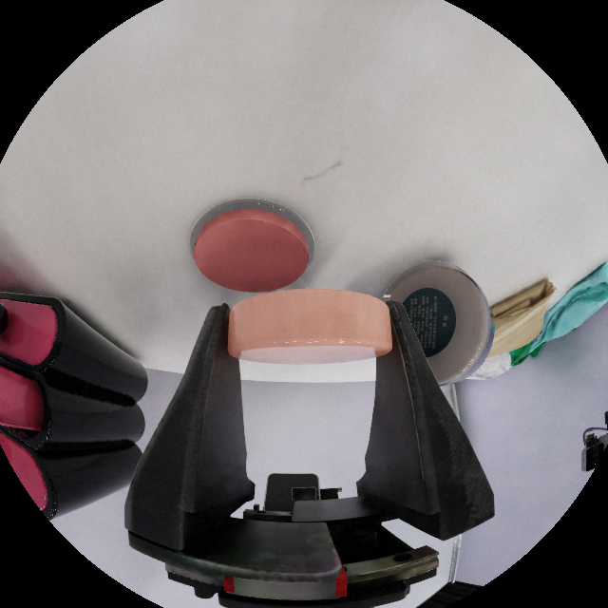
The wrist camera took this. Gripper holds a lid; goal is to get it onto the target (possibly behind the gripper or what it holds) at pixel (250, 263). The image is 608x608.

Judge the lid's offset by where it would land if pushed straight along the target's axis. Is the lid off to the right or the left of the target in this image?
The right
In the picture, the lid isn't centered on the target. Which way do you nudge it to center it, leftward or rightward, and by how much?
Leftward, 23 mm
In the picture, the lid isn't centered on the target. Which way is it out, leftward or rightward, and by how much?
Rightward, 23 mm
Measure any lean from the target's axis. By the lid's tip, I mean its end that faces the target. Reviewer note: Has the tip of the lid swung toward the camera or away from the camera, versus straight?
The tip has swung 8° toward the camera.
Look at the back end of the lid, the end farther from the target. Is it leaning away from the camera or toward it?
Away
